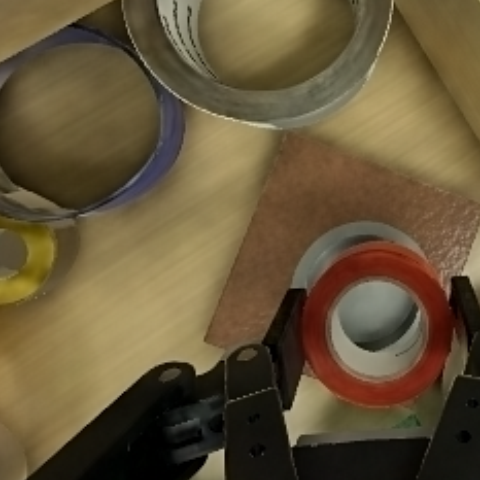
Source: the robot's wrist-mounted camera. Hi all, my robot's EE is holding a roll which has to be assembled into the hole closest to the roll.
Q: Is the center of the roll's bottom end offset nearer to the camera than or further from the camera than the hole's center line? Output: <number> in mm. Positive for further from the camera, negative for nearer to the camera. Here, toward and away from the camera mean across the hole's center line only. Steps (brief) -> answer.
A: Leading end at (379, 310), hole at (363, 293)
Gap along the axis ≈ 31.4 mm
Pushed straight in, it lands at (373, 285)
Its miss has a component of 5.9 px nearer to the camera
Scale that way ≈ 2.15 px/mm
Offset = 5.9 / 2.15 = 2.7 mm
Answer: -2.7

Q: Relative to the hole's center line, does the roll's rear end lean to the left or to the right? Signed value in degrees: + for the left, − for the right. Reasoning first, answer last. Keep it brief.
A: Leading end at (379, 310)
10 mm back along its center line: (378, 319)
If it were straight, that would be at (381, 319)
The difference has a component of 3.3 px to the left
At about 2.73 px/mm, that's 3.3 / 2.73 = 1.2 mm
Its rear end leans asin(1.2 / 10) = 7° that way, so its leading end points to the right
Answer: 7

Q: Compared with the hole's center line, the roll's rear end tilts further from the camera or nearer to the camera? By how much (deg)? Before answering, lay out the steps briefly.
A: Leading end at (379, 310)
10 mm back along its center line: (378, 319)
If it were straight, that would be at (381, 319)
The difference has a component of 1.5 px nearer to the camera
At about 2.72 px/mm, that's 1.5 / 2.72 = 0.6 mm
Its rear end leans asin(0.6 / 10) = 3° that way, so its leading end points further from the camera
Answer: 3 degrees nearer
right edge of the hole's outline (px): (420, 280)
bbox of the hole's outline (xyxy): [304, 234, 421, 353]
